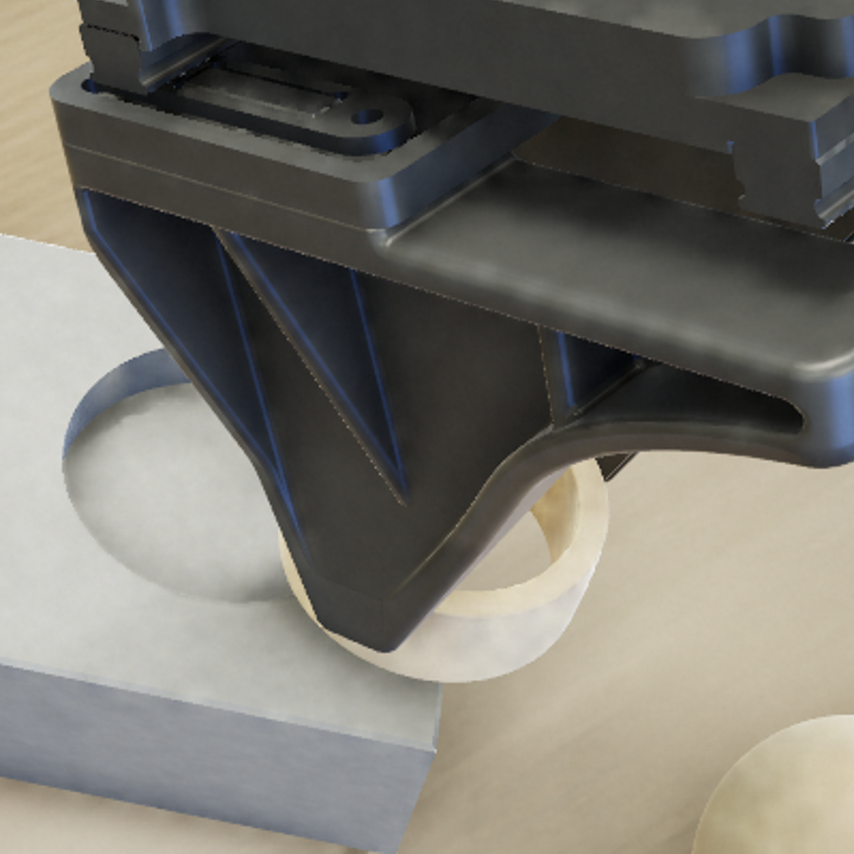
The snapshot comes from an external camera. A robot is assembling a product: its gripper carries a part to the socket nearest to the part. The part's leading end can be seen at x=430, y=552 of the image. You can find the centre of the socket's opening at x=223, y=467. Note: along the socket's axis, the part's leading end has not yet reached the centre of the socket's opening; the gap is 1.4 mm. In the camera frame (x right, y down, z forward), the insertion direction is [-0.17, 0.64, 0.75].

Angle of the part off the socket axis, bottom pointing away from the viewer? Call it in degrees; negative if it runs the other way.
-1
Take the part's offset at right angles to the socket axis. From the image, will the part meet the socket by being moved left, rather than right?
Yes
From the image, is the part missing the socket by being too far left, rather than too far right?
No
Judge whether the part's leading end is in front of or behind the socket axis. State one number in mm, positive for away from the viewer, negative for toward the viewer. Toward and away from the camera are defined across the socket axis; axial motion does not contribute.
-5
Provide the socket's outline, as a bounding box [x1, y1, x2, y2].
[62, 343, 381, 602]
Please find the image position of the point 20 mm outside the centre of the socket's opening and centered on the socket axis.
x=247, y=372
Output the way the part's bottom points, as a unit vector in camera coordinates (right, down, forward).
[-0.18, 0.65, 0.74]
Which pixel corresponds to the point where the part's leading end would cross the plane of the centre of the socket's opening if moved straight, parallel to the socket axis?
x=427, y=559
